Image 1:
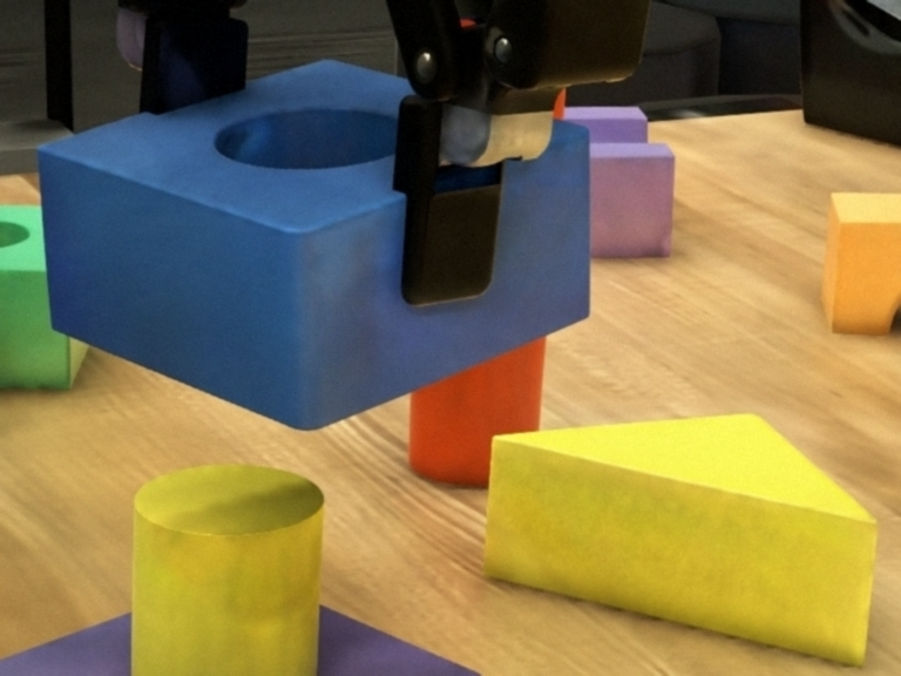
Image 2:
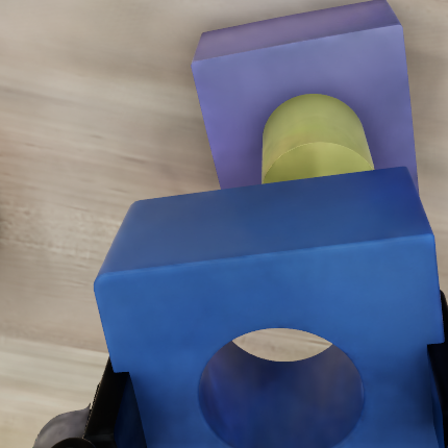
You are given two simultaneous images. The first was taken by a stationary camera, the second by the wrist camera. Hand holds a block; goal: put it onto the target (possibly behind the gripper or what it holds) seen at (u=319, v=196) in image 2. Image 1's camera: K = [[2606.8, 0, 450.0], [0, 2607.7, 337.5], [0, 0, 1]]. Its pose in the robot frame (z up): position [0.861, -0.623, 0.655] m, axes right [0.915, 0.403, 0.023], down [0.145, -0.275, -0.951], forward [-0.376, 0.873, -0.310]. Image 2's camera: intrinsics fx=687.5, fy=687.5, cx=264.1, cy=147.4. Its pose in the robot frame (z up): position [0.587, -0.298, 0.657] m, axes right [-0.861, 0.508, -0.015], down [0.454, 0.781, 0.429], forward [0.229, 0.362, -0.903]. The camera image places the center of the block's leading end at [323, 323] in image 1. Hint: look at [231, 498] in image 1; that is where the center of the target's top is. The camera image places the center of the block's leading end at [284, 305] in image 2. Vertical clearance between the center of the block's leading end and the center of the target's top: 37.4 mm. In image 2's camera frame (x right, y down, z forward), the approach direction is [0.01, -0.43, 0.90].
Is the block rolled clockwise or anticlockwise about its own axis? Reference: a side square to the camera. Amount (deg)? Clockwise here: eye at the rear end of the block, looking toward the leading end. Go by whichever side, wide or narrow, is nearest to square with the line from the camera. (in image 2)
anticlockwise, 10°

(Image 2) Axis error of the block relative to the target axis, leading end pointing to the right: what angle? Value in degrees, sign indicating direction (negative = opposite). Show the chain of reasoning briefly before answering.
Leading end at [284, 305]
30 mm back along its center line: [282, 375]
If it were straight, that would be at [285, 383]
The difference has a component of 2.9 px to the left
At about 4.13 px/mm, that's 2.9 / 4.13 = 0.7 mm
Its rear end leans asin(0.7 / 30) = 1° that way, so its leading end points to the right
Final answer: 1

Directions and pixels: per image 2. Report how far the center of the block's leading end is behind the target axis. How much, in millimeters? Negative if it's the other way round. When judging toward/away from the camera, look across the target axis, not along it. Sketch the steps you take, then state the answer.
Image 2: leading end at [284, 305], target at [319, 196]
Image 1: leading end at [323, 323], target at [231, 498]
Let g be the gap along the axis, d the offset away from image 2's camera, and s the offset to the right in image 2
s ≈ -12.7 mm
In image 2 it looks 29.3 mm out along the axis: 0.49 g + 0.87 d + 0.05 s = 29.3
In image 1 it looks 33.8 mm out along the axis: 0.93 g + 0.21 d + 0.3 s = 33.8
Solving: g = 37.4 mm, d = 13.3 mm
Final answer: 13.3

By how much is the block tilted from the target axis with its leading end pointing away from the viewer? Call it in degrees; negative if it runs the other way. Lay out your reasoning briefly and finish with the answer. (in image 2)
If it were straight, the block would be seen about 38° from end-on
It's seen about 34° from end-on
Its rear end leans 38 - 34 = 4° toward the viewer, so its leading end points away from the viewer
Final answer: 4

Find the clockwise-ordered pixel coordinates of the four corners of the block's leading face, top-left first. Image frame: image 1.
[48, 329], [335, 229], [599, 316], [309, 437]

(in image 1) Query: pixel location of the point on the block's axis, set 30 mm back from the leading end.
[316, 176]

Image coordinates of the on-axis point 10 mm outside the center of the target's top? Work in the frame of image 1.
[230, 451]

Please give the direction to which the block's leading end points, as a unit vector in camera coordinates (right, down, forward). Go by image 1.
[0.03, 0.93, 0.38]

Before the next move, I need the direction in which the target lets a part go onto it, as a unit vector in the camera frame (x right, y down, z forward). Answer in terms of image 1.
[-0.02, 0.95, 0.31]

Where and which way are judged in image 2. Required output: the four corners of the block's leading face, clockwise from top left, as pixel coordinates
[124, 200], [408, 164], [430, 400], [180, 424]

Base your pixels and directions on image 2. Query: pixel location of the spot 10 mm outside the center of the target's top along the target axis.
[321, 212]

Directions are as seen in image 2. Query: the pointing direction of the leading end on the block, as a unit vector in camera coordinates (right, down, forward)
[0.04, -0.35, 0.94]

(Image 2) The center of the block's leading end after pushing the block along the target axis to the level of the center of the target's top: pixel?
[283, 233]

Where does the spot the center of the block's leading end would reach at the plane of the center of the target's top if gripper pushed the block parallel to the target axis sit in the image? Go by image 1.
[322, 502]

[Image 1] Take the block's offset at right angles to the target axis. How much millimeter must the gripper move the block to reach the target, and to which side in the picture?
18.1 mm to the left

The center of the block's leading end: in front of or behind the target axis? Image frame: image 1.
in front

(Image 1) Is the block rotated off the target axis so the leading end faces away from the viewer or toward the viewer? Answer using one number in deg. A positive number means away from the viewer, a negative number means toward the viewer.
4

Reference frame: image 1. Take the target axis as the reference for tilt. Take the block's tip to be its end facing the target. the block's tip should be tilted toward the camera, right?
yes
